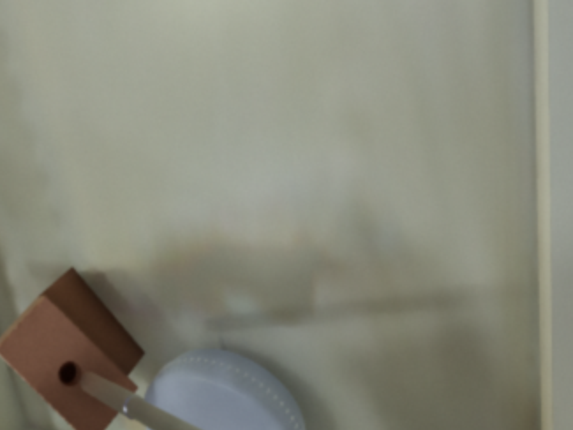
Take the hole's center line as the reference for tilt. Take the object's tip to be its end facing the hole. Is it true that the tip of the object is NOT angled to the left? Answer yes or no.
no
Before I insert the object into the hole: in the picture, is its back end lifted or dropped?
Dropped
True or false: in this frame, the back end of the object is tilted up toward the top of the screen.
False
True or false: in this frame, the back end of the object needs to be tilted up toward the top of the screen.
True
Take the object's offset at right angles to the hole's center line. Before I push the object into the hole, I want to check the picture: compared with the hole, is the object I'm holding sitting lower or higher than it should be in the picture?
lower
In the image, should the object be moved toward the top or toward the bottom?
Top
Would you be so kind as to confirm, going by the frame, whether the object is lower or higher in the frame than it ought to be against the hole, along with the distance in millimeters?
Lower, 1.3 mm
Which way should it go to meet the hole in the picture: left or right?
Left
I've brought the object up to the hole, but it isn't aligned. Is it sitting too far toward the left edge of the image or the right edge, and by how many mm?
The right edge, 3.1 mm
